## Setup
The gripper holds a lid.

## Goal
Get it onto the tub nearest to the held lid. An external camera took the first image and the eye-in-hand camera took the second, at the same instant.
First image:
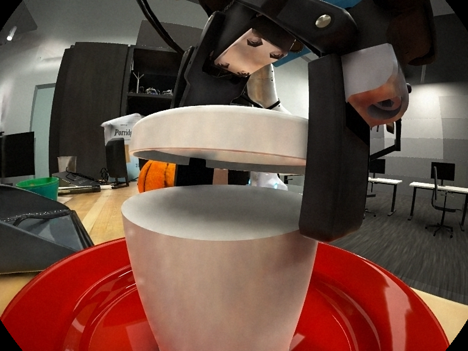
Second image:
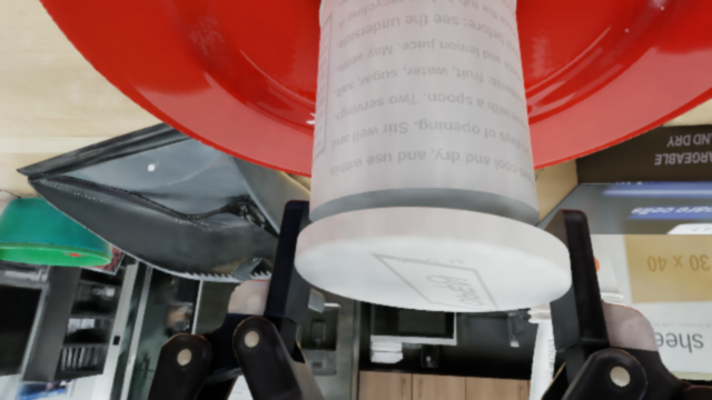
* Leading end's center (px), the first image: (237, 166)
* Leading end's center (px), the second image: (425, 258)
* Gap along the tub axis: 12.0 mm

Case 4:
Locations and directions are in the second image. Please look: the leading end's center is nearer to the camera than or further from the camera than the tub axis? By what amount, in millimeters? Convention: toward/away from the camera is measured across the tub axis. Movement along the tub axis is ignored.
Nearer, 6.0 mm

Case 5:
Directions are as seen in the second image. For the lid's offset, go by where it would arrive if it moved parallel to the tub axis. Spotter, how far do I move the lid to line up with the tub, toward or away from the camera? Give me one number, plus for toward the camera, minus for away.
-6.0 mm

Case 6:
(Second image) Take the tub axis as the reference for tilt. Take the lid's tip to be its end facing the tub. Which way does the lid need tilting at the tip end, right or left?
Left

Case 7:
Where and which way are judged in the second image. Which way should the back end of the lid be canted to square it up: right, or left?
It should be canted right.
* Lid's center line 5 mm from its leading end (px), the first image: (238, 153)
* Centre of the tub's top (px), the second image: (419, 225)
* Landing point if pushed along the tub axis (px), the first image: (237, 197)
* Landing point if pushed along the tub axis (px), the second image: (424, 220)
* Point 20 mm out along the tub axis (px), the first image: (222, 145)
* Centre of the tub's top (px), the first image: (221, 198)

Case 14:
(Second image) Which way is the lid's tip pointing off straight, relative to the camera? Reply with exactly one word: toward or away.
away

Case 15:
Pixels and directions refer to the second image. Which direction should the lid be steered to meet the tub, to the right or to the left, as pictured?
It should be steered to the left.

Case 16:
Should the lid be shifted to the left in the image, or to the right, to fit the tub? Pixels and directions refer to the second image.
It should be shifted to the left.
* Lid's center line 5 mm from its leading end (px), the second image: (424, 273)
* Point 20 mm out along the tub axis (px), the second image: (420, 286)
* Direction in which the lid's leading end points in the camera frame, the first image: [-0.09, 1.00, -0.02]

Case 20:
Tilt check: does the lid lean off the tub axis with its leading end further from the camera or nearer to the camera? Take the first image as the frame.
Nearer

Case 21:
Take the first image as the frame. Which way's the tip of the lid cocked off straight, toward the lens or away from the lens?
Toward
